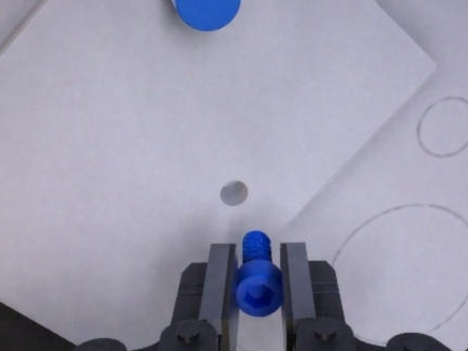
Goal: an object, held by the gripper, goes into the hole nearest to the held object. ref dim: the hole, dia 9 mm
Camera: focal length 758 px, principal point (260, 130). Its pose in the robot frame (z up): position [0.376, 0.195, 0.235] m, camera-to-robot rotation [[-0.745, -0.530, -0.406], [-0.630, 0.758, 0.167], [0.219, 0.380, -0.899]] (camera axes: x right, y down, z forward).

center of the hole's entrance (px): (234, 193)
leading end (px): (256, 242)
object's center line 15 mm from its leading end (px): (258, 269)
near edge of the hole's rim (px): (229, 182)
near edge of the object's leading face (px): (251, 230)
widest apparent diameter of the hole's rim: 28 px
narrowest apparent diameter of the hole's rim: 24 px
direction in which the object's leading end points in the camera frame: [-0.04, -0.35, 0.94]
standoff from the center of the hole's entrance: 27.2 mm
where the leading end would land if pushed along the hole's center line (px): (238, 199)
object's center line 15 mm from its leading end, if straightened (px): (268, 270)
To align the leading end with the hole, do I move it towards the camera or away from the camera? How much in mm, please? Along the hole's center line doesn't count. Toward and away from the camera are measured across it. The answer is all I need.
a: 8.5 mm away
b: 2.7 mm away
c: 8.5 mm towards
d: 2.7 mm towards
d
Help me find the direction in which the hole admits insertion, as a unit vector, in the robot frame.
[0.00, 0.00, -1.00]
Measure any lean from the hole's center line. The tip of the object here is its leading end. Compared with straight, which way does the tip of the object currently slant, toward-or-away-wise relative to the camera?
Away from the camera
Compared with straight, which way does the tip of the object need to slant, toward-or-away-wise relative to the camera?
Toward the camera
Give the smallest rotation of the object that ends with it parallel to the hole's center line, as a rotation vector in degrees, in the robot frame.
[5, -10, 0]
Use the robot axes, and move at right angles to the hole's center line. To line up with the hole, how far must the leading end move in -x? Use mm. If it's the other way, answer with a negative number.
-2.6
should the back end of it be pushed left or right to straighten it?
right
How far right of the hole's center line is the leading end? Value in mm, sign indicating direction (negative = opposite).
0.5
